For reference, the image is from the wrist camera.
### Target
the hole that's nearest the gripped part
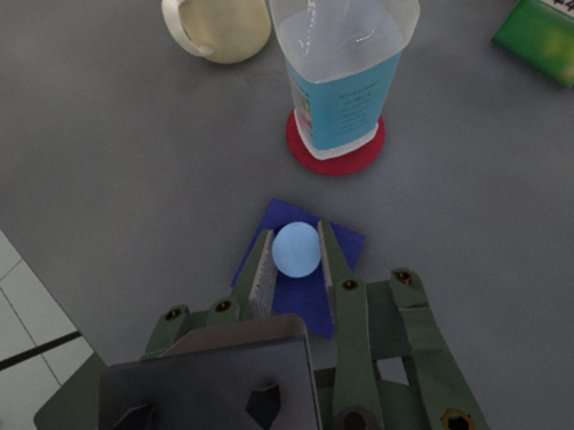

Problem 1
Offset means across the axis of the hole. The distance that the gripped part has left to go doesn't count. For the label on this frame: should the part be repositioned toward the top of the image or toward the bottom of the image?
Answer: Bottom
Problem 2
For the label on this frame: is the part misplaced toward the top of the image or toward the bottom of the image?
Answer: Top
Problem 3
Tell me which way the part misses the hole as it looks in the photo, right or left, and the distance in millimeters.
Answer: Right, 6.4 millimeters
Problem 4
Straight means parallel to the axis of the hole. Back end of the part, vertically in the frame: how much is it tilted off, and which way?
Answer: 15°, down
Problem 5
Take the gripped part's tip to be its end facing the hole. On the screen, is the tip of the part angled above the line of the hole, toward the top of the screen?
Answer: Yes
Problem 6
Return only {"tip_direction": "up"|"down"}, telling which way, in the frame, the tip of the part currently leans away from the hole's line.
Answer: {"tip_direction": "up"}
